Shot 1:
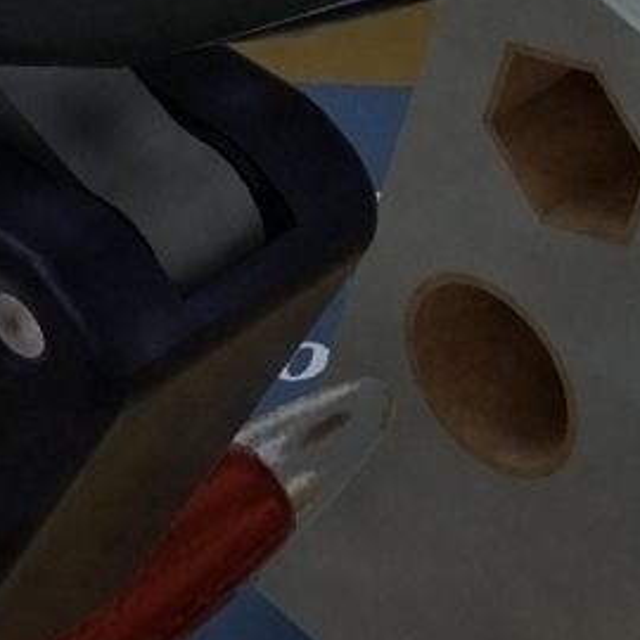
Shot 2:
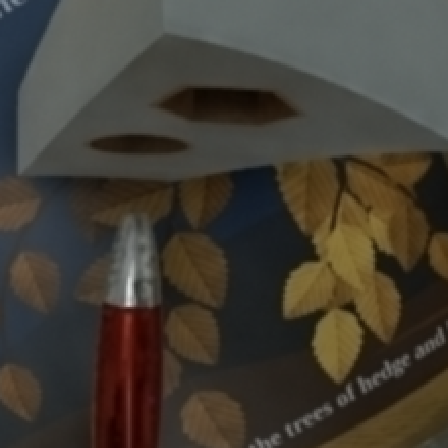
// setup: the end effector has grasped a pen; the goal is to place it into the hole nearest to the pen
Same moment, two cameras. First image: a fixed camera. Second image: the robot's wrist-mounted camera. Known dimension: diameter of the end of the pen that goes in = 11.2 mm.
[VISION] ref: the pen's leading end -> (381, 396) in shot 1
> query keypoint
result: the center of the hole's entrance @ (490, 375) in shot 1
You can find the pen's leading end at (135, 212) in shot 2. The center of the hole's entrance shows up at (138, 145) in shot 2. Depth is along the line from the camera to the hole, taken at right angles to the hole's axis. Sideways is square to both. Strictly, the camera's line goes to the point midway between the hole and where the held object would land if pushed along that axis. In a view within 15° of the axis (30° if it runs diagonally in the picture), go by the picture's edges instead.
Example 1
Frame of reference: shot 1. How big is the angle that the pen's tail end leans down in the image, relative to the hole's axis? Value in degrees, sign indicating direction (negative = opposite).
+2
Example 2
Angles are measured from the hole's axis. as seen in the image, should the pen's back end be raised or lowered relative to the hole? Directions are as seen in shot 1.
it should be raised.
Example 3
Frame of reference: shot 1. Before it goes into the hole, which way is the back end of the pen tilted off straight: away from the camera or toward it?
The back end is tilted 4° away from the camera.
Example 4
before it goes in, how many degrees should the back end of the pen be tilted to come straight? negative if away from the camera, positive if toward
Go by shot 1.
+4°
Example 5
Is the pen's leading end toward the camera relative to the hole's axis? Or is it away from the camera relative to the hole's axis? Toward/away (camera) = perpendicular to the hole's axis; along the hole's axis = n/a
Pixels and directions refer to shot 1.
Toward
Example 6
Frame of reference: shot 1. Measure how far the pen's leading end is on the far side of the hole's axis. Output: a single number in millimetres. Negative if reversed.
-3.0
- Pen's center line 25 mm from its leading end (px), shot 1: (162, 558)
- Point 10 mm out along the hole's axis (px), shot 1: (407, 431)
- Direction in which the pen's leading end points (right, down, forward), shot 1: [0.69, -0.52, 0.50]
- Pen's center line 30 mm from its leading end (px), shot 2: (128, 381)
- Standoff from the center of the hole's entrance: 12.3 mm
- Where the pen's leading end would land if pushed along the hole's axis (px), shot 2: (136, 140)
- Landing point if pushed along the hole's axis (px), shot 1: (483, 327)
